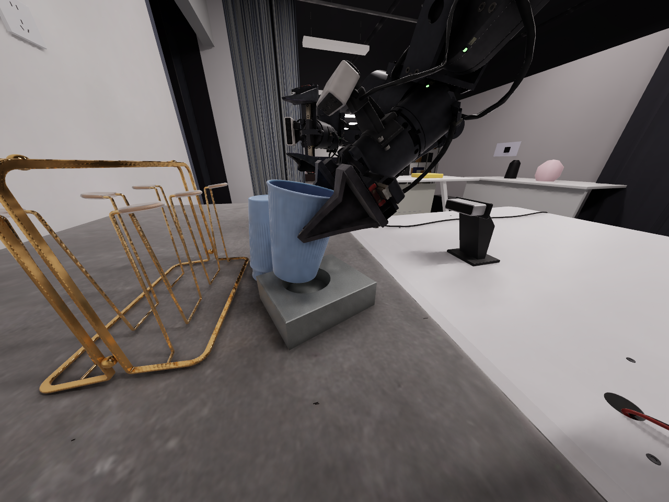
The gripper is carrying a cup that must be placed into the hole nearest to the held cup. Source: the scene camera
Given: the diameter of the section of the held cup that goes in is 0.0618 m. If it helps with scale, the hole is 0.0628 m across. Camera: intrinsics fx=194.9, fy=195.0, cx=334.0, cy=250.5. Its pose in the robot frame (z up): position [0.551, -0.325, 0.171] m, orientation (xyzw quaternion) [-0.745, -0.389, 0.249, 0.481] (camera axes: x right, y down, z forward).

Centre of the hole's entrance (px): [306, 278]
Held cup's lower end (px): [295, 271]

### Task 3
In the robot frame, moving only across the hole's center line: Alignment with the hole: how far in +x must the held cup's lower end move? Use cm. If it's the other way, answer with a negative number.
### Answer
+1.36
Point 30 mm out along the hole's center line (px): [305, 258]
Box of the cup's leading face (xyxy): [273, 260, 316, 283]
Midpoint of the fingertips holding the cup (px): [297, 228]
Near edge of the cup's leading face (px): [295, 283]

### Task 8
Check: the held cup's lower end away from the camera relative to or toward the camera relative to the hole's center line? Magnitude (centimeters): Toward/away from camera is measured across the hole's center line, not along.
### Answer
Unclear from this view: probably between 0.50 cm away and 1.60 cm away. A closer look or another angle would help.
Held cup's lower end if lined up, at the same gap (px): [306, 273]
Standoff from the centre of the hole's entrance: 0.79 cm
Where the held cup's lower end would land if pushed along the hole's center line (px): [295, 276]
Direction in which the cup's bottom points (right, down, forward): [-0.19, 0.89, 0.40]

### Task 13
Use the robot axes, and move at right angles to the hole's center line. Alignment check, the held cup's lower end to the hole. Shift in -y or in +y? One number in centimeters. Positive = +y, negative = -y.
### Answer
+0.89

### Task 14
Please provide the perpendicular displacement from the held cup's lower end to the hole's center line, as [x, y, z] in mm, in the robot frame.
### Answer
[13.6, 8.9, 0.0]

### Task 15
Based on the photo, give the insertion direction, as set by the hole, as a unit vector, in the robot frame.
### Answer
[0.00, 0.00, -1.00]
